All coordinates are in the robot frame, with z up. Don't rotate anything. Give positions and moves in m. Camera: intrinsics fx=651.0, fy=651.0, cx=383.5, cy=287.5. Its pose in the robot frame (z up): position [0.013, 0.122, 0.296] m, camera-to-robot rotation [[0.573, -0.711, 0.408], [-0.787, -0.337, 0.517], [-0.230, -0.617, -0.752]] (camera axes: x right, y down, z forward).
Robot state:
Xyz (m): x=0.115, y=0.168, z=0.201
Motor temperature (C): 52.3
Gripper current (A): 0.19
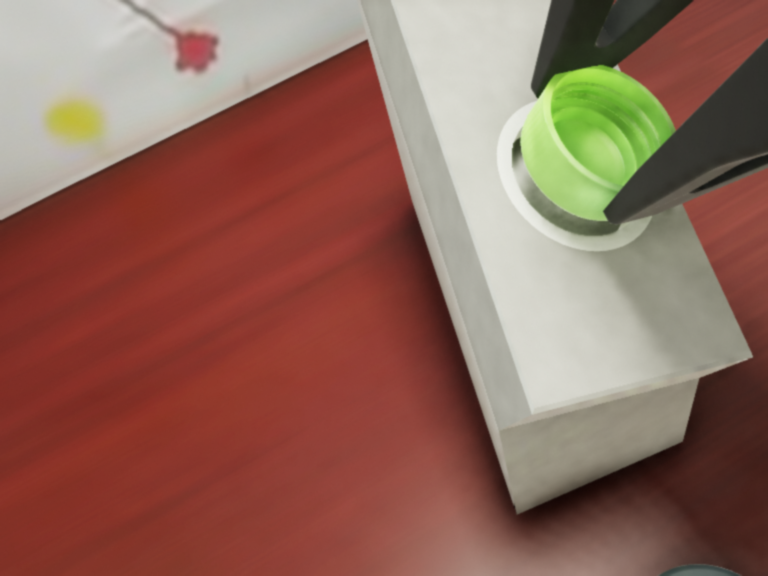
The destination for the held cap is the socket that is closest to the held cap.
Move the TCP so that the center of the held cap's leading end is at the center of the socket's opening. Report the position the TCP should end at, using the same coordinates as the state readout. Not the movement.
x=0.116, y=0.169, z=0.197

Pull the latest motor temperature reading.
52.3 C
